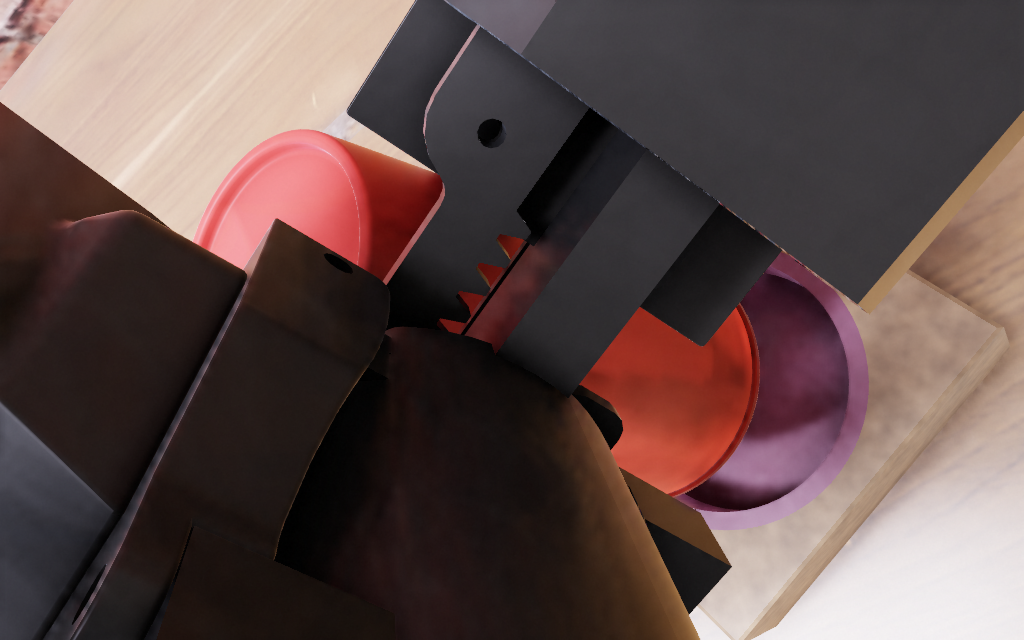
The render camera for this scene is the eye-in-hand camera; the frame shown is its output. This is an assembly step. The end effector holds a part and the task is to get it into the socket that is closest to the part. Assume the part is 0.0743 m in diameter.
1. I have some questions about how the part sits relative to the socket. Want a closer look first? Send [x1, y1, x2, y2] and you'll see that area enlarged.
[390, 40, 960, 610]
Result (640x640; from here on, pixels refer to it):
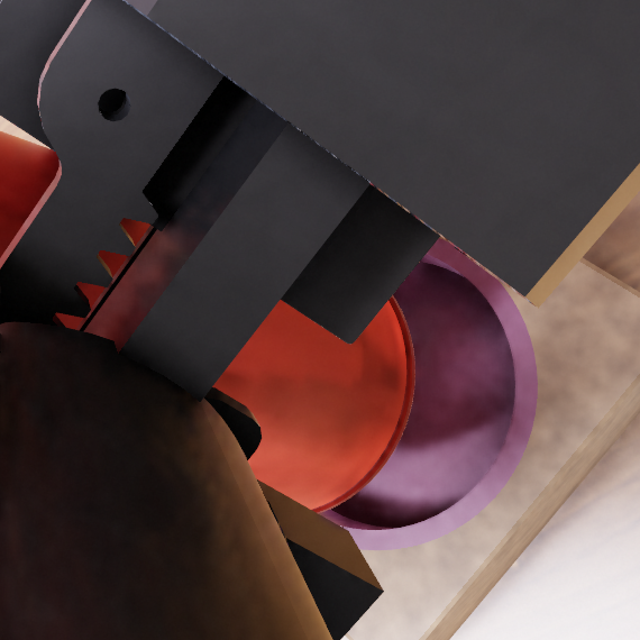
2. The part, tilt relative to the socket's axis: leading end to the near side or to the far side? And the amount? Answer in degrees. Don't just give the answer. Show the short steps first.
Leading end at (281, 377)
50 mm back along its center line: (176, 347)
If it were straight, that would be at (189, 354)
The difference has a component of 15.3 px to the far side
At about 3.82 px/mm, that's 15.3 / 3.82 = 4.0 mm
Its tail end leans asin(4.0 / 50) = 5° that way, so its leading end points to the near side
So: 5° to the near side
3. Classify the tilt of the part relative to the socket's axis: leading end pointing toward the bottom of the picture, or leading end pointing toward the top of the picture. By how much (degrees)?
1° down
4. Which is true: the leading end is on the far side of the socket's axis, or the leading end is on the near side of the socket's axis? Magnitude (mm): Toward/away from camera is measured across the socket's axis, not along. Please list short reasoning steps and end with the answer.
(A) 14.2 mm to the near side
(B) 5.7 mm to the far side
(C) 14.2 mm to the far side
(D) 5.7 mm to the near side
Leading end at (281, 377), socket at (364, 384)
Gap along the axis ≈ 24.0 mm
Pushed straight in, it lands at (315, 385)
Its miss has a component of 47.8 px to the far side
Scale that way ≈ 3.36 px/mm
Offset = 47.8 / 3.36 = 14.2 mm
So: C
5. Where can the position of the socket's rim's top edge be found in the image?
(400, 246)
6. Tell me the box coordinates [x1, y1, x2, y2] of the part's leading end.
[167, 242, 415, 518]
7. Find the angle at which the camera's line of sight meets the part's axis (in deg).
29
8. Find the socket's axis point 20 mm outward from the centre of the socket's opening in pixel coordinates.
(339, 377)
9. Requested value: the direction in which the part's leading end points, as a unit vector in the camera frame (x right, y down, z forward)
[0.59, 0.19, 0.78]
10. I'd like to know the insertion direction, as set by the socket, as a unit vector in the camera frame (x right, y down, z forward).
[0.54, 0.16, 0.83]
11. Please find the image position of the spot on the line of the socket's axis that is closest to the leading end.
(333, 375)
